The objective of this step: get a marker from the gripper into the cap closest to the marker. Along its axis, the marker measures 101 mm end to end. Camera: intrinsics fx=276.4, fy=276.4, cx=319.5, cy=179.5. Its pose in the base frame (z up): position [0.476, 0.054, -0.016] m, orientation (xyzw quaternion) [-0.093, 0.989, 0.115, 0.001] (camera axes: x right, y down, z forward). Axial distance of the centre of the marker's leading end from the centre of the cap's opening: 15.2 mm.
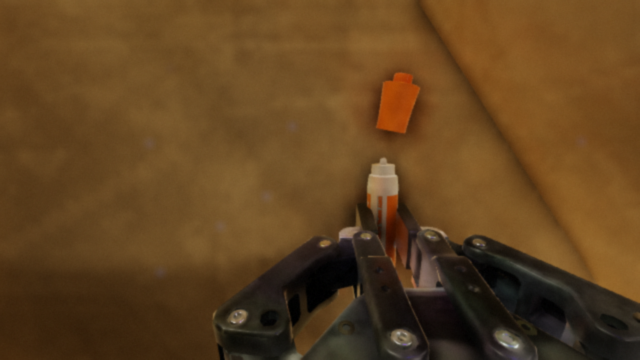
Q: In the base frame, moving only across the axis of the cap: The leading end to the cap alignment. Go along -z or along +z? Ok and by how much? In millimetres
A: Unclear from this view: probably between 3.0 mm -z and 7.0 mm +z. I'd look again from closer, or from another side.
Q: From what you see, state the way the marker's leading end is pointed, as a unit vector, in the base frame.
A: [0.19, -0.98, -0.05]
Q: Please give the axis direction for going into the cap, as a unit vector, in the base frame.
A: [0.00, -1.00, 0.00]
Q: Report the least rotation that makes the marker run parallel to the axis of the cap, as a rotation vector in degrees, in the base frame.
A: [-3, 0, -11]
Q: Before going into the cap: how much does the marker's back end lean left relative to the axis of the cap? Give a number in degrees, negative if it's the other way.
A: -12
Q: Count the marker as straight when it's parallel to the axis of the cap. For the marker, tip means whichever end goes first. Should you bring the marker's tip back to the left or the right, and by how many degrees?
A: The right, 12°
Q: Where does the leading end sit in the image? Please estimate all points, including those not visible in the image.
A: (383, 157)
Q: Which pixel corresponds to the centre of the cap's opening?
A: (390, 130)
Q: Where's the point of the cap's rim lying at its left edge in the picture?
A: (377, 128)
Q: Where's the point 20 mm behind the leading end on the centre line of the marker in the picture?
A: (382, 192)
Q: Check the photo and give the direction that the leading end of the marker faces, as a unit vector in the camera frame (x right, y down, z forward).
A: [-0.01, -0.98, -0.17]
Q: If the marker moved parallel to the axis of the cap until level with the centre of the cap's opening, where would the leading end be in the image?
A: (390, 130)
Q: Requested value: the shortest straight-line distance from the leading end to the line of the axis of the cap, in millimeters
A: 2.5
